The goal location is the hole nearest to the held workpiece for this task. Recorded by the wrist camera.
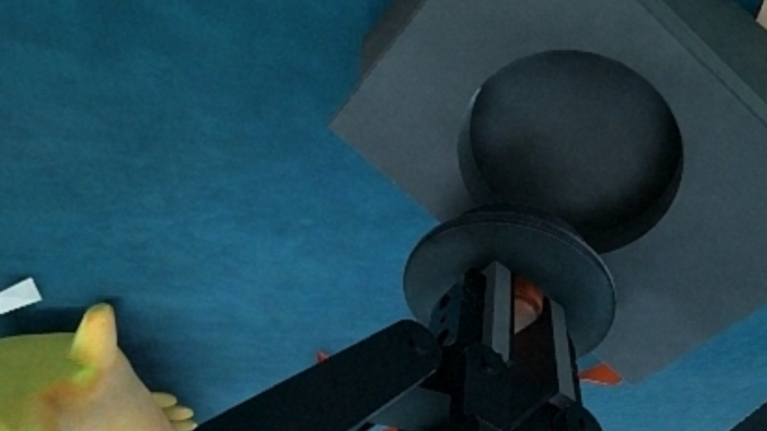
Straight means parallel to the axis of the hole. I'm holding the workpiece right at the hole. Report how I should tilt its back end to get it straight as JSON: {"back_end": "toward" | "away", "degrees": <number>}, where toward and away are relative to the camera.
{"back_end": "toward", "degrees": 8}
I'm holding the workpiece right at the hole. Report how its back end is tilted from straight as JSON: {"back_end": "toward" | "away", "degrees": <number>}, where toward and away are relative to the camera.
{"back_end": "away", "degrees": 8}
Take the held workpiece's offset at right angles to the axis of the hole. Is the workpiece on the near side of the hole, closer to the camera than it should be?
No
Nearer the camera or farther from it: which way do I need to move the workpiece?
Nearer the camera.
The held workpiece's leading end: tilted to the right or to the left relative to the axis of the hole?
Left
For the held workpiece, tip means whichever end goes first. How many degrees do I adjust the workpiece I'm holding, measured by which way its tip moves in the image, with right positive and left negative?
5°
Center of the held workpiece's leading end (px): [514, 265]
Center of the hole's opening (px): [566, 161]
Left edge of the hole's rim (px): [459, 126]
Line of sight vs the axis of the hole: 26°
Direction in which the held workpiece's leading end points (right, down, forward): [0.17, -0.59, 0.79]
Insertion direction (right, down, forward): [0.22, -0.46, 0.86]
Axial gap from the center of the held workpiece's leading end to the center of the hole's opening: 9.5 mm
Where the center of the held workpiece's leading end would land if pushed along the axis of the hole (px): [519, 249]
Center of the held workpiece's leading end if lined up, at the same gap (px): [562, 175]
